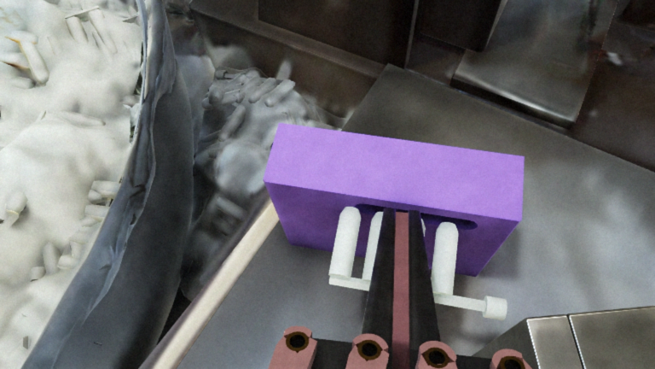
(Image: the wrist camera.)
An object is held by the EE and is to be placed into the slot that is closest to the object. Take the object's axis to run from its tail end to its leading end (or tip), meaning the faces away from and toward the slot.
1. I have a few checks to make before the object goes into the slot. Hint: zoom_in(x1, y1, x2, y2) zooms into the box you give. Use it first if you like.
zoom_in(250, 99, 520, 369)
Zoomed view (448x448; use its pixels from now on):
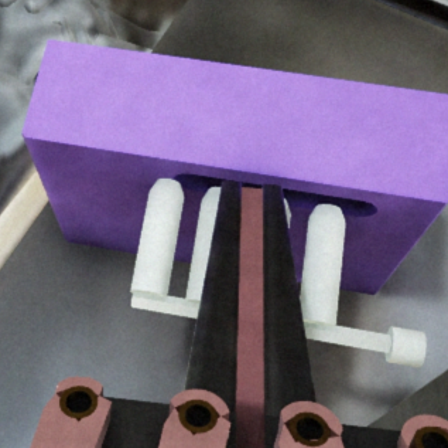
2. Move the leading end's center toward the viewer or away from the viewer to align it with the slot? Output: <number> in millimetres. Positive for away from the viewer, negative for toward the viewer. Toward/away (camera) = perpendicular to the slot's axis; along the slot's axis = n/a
-1
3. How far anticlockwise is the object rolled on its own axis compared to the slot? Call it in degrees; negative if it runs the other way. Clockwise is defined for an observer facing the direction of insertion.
-0.9
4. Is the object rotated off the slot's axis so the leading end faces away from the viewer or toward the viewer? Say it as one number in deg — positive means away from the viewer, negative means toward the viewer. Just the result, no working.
-3.2
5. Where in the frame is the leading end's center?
(247, 195)
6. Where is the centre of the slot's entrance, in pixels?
(273, 195)
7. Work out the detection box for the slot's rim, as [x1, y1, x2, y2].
[173, 173, 377, 216]
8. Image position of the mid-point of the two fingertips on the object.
(247, 225)
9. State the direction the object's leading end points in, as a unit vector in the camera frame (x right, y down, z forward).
[0.19, -0.91, 0.36]
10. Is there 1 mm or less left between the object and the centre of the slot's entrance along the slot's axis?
Yes
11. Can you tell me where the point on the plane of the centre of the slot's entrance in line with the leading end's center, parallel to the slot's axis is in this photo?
(248, 193)
